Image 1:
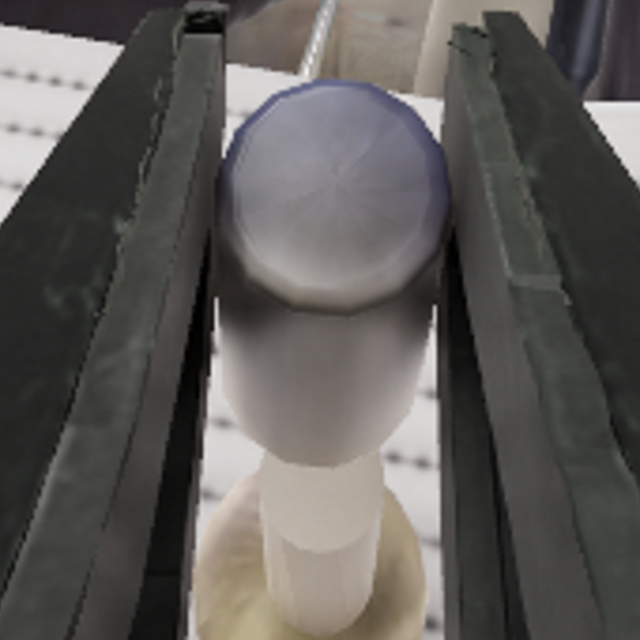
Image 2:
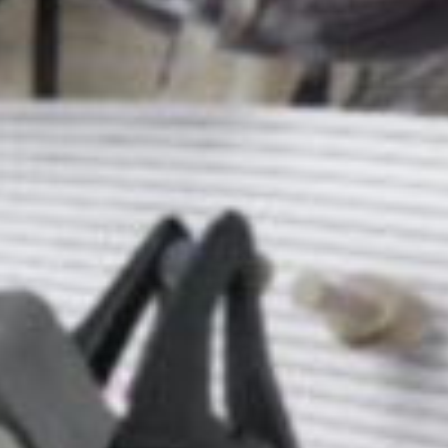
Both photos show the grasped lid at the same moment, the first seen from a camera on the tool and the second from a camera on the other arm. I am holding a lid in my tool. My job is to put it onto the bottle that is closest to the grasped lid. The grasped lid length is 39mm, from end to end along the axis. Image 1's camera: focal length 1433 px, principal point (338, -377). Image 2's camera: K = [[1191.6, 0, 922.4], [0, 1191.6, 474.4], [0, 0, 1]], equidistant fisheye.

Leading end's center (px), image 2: (252, 275)
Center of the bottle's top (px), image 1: (321, 478)
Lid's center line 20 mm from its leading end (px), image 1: (327, 281)
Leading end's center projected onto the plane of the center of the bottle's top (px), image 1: (320, 481)
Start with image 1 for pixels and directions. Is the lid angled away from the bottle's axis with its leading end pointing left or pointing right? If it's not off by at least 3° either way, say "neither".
neither
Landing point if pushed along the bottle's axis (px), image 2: (305, 292)
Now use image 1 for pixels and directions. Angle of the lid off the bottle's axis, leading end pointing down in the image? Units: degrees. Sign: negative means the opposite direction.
-5
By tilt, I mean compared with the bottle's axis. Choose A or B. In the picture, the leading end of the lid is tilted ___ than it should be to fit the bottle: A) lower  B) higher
B
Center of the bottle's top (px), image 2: (305, 291)
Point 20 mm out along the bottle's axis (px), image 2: (273, 281)
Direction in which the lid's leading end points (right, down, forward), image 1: [-0.03, 0.65, 0.76]
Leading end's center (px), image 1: (321, 359)
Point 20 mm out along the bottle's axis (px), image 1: (322, 406)
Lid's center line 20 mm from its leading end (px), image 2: (215, 270)
